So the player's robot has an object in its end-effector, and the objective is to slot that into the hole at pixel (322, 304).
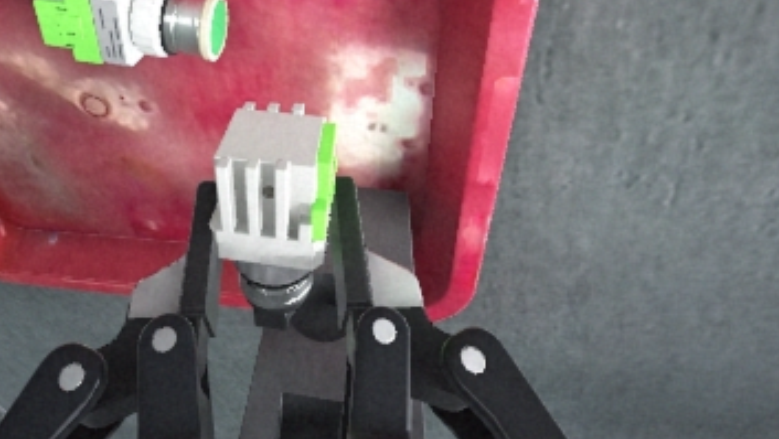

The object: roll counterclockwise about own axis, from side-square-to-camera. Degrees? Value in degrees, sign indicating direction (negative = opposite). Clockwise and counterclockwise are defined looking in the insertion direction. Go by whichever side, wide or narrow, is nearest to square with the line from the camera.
-11.4
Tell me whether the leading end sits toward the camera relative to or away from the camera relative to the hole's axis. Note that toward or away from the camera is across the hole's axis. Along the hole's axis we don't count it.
toward
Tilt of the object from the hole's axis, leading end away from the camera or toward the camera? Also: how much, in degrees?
toward, 2.0°
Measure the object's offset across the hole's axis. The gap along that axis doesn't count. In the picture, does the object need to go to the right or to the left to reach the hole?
It needs to go to the right.
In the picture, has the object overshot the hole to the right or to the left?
It has overshot to the left.
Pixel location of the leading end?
[276, 300]
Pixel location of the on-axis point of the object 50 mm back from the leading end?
[275, 194]
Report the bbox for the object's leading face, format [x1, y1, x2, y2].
[253, 272, 297, 333]
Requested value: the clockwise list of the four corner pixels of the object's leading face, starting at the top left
[266, 272], [297, 276], [287, 333], [253, 327]
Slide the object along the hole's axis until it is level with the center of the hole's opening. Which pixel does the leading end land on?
[276, 325]
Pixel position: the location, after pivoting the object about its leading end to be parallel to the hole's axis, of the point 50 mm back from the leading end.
[276, 199]
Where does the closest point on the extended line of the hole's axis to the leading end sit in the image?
[325, 279]
